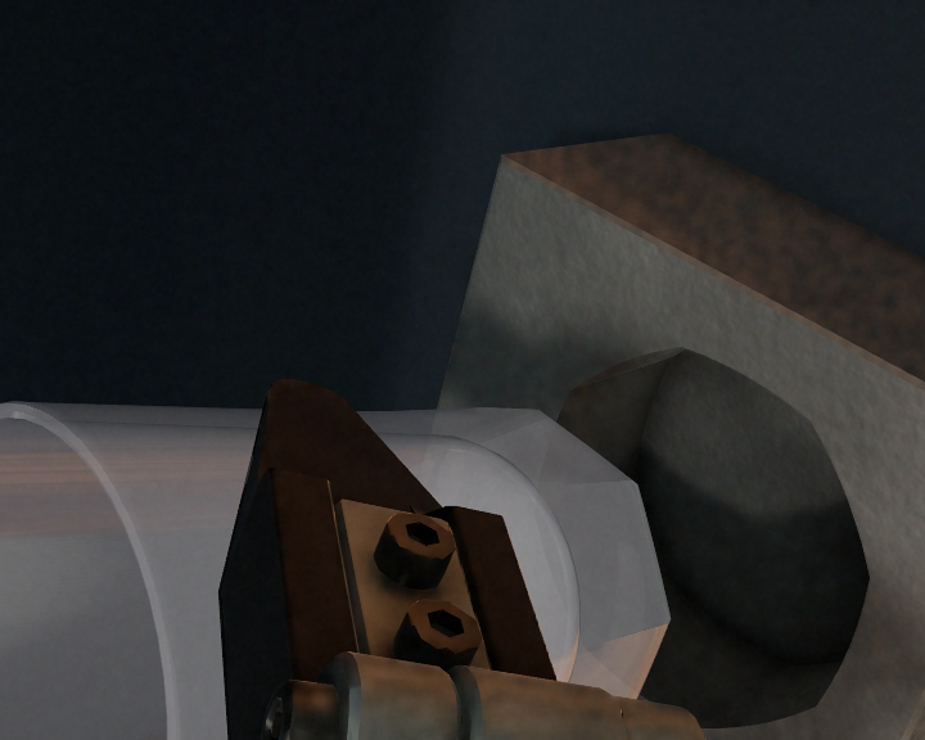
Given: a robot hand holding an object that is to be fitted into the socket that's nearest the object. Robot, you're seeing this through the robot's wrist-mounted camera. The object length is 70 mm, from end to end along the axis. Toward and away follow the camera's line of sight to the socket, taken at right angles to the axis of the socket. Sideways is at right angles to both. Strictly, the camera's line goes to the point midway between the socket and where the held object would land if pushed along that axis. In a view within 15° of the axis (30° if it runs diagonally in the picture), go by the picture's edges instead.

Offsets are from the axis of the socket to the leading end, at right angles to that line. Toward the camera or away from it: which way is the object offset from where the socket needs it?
Away

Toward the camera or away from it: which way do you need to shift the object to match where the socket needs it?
Toward

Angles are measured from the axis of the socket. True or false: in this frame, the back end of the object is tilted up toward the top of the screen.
True

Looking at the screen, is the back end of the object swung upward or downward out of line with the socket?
upward
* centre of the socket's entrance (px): [687, 542]
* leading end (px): [545, 582]
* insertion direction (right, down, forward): [0.63, -0.19, 0.75]
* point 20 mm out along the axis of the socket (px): [583, 595]
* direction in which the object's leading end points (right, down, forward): [0.68, -0.03, 0.73]
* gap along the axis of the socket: 3.1 mm
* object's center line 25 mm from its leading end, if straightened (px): [404, 649]
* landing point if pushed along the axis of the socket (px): [560, 574]
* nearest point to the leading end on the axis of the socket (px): [672, 550]
